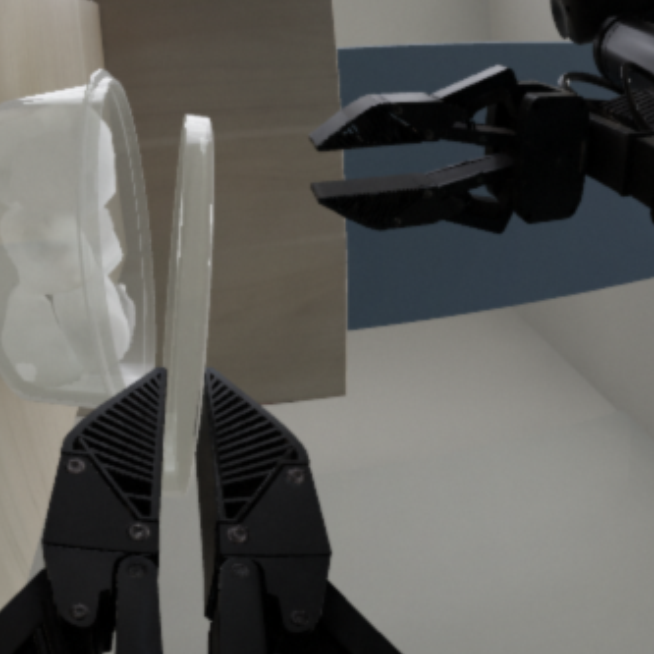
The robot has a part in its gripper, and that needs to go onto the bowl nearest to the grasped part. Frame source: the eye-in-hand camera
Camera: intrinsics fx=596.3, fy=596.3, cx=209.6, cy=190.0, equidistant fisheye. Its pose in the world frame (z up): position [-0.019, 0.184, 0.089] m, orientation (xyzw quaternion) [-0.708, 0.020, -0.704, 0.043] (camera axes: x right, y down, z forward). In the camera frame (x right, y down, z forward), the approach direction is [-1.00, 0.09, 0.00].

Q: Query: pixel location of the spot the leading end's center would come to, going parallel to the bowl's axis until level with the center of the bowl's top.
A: (132, 308)

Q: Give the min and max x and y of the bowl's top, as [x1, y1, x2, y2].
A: [96, 77, 155, 415]

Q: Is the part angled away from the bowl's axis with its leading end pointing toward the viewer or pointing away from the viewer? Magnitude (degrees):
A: 6 deg toward

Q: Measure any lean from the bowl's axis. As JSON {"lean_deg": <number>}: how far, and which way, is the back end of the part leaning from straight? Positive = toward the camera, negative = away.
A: {"lean_deg": -6}

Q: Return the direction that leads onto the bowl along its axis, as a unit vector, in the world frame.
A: [0.00, 0.00, -1.00]

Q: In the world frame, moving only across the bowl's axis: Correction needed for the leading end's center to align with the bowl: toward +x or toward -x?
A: +x

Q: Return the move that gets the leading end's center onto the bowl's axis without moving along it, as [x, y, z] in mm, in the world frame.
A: [17.9, 24.6, 0.0]

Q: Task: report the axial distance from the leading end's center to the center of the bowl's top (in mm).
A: 15

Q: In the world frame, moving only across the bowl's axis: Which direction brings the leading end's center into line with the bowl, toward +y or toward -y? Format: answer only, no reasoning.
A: +y

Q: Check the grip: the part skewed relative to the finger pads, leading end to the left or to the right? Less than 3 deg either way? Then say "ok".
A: Left

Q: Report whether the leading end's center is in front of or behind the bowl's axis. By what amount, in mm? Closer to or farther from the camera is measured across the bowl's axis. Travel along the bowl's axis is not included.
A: Unclear from this view: probably between 28 mm in front and 4 mm in front. I'd look again from closer, or from another side.

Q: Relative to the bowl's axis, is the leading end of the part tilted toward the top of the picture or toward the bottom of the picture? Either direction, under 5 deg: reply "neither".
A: Up

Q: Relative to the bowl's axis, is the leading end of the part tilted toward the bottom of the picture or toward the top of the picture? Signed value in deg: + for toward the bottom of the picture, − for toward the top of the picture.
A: -9

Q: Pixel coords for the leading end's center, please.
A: (169, 305)

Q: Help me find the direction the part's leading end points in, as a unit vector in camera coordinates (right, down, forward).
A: [-0.99, -0.08, -0.07]

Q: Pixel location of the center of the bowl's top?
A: (132, 246)
